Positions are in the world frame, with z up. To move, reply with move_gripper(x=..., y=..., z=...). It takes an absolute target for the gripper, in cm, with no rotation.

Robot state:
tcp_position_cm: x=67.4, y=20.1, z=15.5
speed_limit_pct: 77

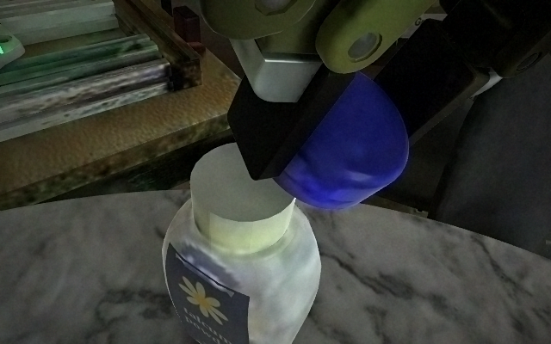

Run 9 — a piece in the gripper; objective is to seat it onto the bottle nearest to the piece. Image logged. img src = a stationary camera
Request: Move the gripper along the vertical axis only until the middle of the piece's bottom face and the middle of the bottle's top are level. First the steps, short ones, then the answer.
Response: Now at x=67.4, y=20.1, z=15.5
Move by x=0.0, y=0.0, z=-2.0
x: 67.4 + 0.0 = 67.4
y: 20.1 + 0.0 = 20.1
z: 15.5 - 2.0 = 13.5
Answer: move_gripper(x=67.4, y=20.1, z=13.5)
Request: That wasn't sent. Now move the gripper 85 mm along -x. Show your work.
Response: Now at x=67.4, y=20.1, z=15.5
Move by x=-8.5, y=0.0, z=0.0
x: 67.4 - 8.5 = 58.9
y: 20.1 + 0.0 = 20.1
z: 15.5 + 0.0 = 15.5
Answer: move_gripper(x=58.9, y=20.1, z=15.5)
